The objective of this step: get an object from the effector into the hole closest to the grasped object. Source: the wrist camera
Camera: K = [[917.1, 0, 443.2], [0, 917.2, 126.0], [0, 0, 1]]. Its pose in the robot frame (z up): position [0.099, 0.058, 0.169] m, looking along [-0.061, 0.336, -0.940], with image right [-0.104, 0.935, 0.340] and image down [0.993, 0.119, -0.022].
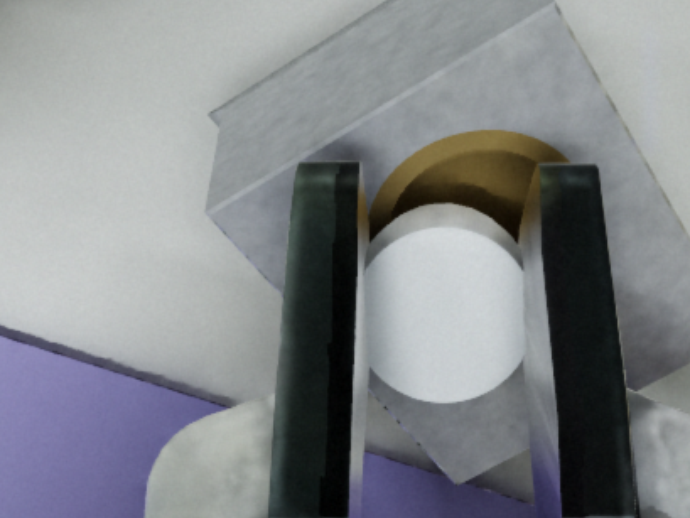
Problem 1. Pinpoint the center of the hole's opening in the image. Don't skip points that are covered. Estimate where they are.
(479, 230)

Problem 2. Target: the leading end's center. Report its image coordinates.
(443, 281)

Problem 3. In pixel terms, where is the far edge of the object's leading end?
(461, 356)

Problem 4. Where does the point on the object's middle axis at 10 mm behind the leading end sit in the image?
(443, 306)

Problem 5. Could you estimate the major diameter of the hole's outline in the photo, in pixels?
184 px

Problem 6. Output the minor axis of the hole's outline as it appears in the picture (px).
150 px

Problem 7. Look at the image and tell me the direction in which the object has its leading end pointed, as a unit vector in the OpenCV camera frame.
[-0.01, -0.13, 0.99]

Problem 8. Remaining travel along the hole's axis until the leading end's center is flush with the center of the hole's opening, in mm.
5.5 mm

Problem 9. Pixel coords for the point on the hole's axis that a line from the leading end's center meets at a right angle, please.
(487, 254)

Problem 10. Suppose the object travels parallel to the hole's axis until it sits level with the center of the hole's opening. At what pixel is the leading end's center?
(437, 256)

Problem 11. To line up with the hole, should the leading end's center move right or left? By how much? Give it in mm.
Right, 6.3 mm

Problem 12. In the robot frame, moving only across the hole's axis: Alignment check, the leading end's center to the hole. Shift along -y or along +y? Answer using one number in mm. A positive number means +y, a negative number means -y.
4.4

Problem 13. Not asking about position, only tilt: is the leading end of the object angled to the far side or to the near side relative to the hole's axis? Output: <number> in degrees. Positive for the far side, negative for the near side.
21

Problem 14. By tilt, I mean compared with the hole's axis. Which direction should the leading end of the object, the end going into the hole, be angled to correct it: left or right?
left

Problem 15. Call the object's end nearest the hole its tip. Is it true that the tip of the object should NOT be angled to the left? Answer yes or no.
no

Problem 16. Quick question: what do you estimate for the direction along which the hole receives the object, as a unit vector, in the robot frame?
[-0.50, 0.12, -0.86]

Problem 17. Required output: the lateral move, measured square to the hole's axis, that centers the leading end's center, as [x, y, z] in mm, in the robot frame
[-4.1, 4.4, 3.0]

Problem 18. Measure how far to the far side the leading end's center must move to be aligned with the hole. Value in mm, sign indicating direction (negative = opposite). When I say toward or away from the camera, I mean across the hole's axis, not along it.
-2.5
